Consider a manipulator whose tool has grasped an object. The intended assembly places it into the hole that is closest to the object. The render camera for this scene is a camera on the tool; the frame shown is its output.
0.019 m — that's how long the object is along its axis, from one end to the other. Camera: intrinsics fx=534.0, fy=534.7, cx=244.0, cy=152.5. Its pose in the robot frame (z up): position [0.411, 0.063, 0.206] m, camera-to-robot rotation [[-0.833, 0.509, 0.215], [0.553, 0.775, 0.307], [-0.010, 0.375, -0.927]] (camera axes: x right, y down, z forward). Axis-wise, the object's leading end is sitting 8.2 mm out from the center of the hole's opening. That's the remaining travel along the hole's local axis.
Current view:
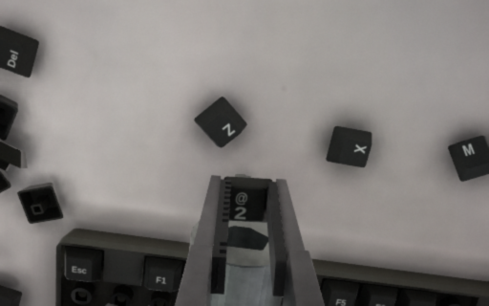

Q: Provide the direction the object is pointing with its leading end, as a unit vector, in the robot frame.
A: [0.60, 0.80, 0.01]

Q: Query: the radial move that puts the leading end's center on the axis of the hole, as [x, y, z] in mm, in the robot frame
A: [0.2, -0.2, -3.2]

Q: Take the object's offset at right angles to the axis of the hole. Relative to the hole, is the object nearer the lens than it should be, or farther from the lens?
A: Nearer

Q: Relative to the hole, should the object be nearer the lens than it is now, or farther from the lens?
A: Farther

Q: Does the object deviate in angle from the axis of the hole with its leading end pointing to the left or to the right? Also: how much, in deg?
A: 4.4 deg right

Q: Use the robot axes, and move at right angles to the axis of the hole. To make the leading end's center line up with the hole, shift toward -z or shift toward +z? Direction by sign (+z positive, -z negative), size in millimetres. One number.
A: -3.2
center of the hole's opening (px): x=241, y=237
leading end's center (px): x=245, y=223
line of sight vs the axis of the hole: 59.3 deg
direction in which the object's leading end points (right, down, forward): [-0.06, 0.93, 0.37]
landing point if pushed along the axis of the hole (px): x=242, y=241
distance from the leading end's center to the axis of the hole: 3.2 mm
